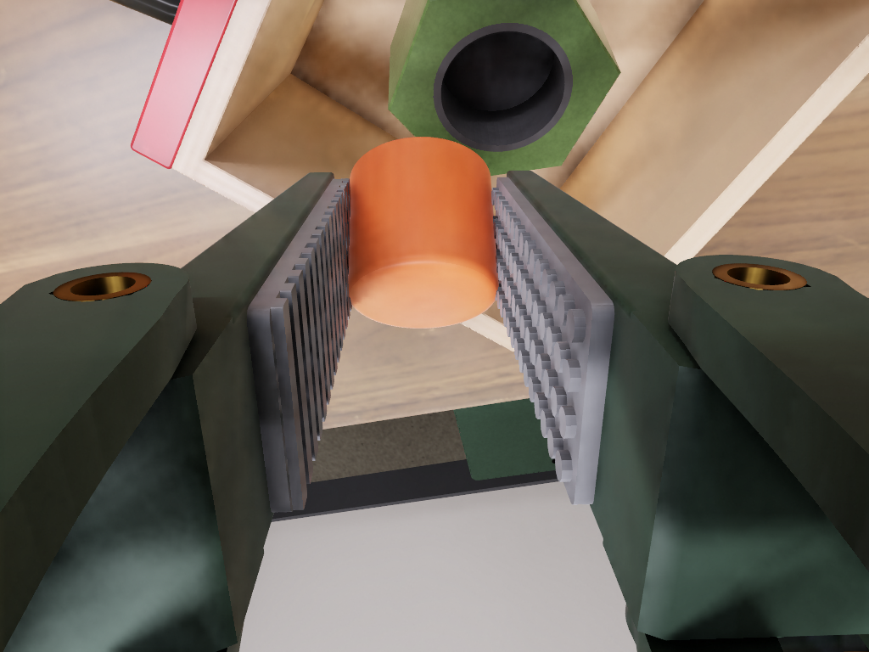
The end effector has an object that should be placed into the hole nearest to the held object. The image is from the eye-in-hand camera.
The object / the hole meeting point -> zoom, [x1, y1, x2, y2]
[220, 0, 670, 450]
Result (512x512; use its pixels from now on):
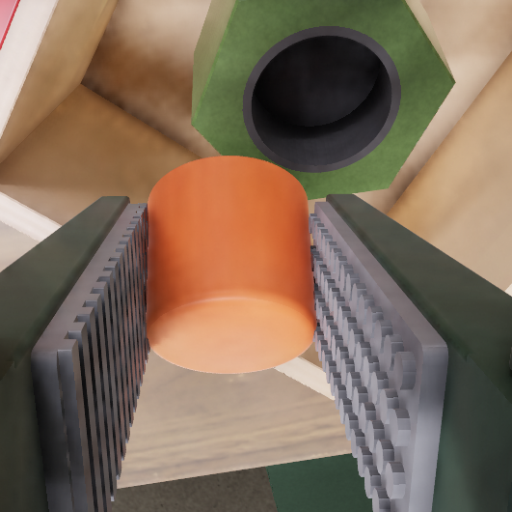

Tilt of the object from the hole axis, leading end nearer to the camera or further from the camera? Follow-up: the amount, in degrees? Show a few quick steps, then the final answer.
If it were straight, the object would be seen about 38° from end-on
It's seen about 53° from end-on
Its back end leans 53 - 38 = 15° further from the camera, so its leading end points nearer to the camera
So: Nearer, 15°

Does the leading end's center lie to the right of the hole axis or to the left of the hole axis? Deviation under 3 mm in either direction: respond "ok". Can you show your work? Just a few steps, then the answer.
Leading end at [228, 209], hole at [321, 105]
Gap along the axis ≈ 32.3 mm
Pushed straight in, it lands at [226, 108]
Its miss has a component of 95.1 px to the left
Scale that way ≈ 5.01 px/mm
Offset = 95.1 / 5.01 = 19.0 mm
So: Left

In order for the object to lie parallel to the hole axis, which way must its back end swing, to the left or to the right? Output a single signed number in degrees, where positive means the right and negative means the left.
2

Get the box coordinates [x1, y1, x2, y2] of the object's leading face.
[147, 155, 307, 253]

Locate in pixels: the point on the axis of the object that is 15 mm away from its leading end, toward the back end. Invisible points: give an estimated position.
[229, 285]

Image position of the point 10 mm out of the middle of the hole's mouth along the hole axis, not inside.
[326, 133]
